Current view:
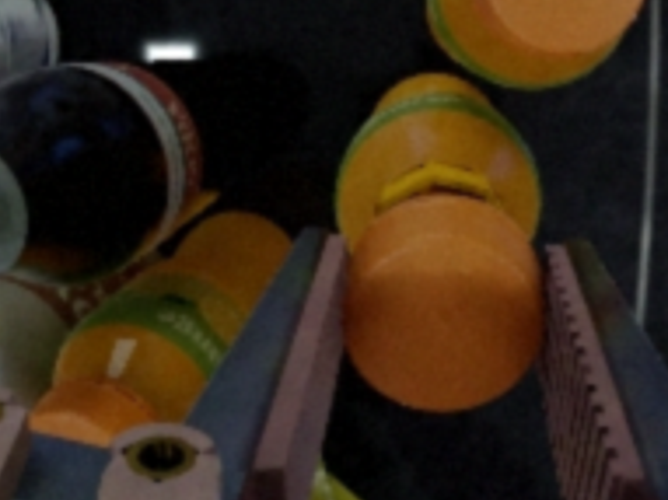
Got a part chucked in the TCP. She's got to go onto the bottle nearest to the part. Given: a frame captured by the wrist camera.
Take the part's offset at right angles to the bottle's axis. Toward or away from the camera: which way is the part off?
Away from the camera
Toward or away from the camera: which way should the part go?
Toward the camera
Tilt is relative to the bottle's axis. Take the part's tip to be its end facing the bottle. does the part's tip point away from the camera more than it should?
no
